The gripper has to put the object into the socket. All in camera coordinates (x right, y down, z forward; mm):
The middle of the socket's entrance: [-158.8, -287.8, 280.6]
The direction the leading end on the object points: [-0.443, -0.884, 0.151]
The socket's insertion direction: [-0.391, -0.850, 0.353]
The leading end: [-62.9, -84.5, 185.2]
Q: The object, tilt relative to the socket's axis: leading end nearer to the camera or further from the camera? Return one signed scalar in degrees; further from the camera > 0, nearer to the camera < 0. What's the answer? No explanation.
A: -12
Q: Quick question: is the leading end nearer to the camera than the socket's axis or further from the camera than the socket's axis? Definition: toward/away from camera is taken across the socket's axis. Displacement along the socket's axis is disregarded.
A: nearer
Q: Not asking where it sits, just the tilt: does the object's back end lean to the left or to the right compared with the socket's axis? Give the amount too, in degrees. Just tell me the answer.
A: right, 4°
